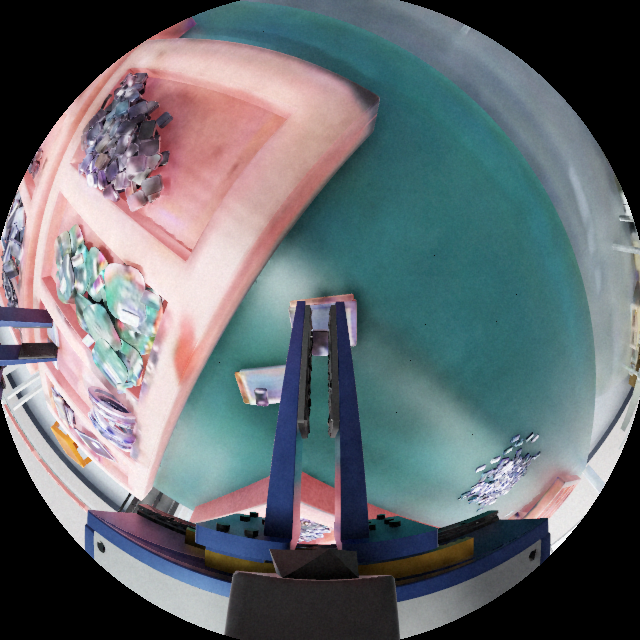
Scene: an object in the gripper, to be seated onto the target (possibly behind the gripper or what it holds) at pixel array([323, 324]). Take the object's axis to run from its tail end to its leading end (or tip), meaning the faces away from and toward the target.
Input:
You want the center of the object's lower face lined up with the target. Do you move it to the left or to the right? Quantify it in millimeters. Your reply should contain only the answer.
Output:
right, 1.7 mm
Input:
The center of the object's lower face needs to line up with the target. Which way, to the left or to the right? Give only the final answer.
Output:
right
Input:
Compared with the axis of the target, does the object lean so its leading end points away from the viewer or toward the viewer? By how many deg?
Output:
Hard to tell from this view: somewhere between 12 degrees toward and 21 degrees away. A closer look or another angle would help.
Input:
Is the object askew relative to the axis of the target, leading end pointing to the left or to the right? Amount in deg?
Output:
Unclear from this view: probably between 12 degrees left and 20 degrees right. I'd look again from closer, or from another side.
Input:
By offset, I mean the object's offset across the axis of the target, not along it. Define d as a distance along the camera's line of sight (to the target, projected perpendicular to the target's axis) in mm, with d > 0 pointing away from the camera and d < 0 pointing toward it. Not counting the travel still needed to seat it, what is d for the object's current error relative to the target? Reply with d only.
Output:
4.5
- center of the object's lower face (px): (320, 341)
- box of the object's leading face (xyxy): [311, 329, 329, 353]
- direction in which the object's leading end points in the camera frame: [0.01, -0.29, 0.96]
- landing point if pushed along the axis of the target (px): (320, 331)
